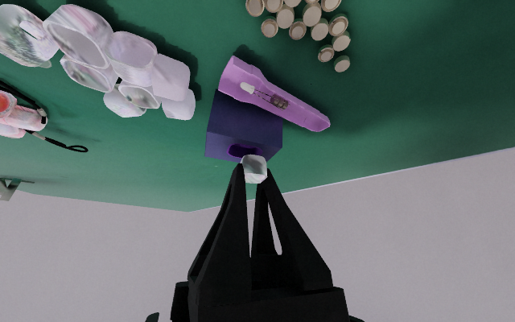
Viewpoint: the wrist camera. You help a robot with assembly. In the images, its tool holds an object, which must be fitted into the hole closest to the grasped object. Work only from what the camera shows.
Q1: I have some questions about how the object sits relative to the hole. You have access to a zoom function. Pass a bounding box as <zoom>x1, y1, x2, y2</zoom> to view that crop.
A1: <zoom>210, 100, 310, 200</zoom>
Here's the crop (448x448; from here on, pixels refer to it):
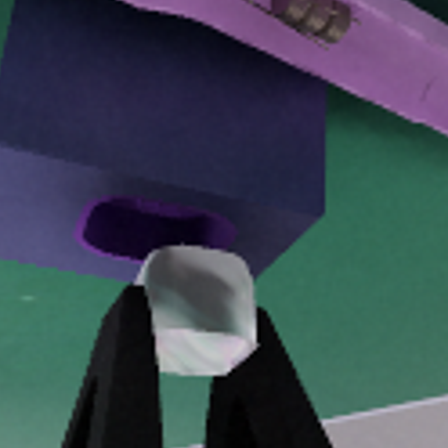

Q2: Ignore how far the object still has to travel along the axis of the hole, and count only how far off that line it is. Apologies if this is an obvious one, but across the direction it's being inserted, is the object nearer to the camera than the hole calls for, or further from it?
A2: further

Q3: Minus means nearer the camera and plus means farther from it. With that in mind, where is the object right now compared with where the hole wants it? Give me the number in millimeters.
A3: +6.0 mm

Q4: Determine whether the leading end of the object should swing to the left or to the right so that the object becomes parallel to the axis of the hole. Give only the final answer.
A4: right

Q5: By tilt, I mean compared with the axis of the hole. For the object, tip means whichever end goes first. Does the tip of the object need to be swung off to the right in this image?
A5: Yes.

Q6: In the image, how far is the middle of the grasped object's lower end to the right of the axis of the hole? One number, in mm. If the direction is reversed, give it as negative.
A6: 7.0

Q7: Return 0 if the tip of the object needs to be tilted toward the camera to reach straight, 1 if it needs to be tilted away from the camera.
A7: 0

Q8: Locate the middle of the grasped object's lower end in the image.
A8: (191, 266)

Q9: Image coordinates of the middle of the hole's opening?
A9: (153, 235)

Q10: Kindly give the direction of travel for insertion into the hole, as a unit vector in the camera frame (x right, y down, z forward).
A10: [0.07, -0.92, 0.38]

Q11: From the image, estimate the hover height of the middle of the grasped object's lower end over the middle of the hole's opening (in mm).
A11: 2.4 mm

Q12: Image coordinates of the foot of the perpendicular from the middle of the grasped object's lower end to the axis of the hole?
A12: (152, 248)

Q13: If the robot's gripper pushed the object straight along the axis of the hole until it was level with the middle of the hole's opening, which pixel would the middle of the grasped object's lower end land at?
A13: (192, 253)

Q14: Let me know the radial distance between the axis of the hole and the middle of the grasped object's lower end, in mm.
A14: 9.2 mm
